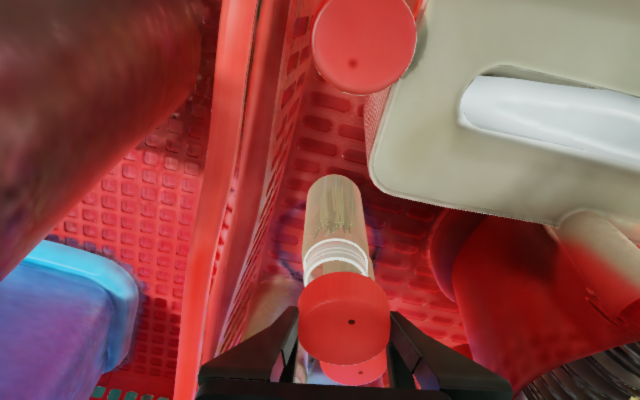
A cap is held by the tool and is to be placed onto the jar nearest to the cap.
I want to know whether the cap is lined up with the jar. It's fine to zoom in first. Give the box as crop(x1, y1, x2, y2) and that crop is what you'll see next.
crop(240, 160, 440, 360)
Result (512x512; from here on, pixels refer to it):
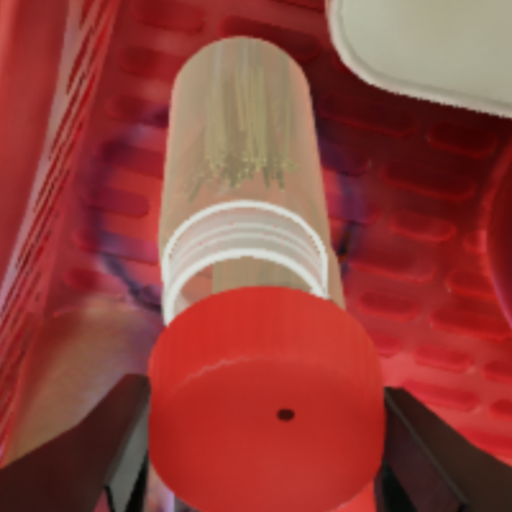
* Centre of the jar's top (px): (245, 317)
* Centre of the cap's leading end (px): (264, 377)
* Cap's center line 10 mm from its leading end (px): (265, 417)
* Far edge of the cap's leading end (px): (266, 460)
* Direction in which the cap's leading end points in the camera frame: [0.03, -0.48, 0.88]
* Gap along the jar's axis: 27.5 mm
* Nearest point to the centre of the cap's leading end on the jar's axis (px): (248, 413)
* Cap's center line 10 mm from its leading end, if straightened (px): (265, 417)
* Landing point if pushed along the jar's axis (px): (260, 283)
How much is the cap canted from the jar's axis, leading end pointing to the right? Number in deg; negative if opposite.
0.8
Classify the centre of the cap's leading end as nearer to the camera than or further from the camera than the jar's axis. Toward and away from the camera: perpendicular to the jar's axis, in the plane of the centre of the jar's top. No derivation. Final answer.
Nearer
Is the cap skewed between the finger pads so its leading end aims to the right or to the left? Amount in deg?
0.1 degrees left
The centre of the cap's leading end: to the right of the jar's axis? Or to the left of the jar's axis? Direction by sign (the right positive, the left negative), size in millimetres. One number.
3.2
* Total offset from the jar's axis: 9.4 mm
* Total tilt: 0.9 degrees
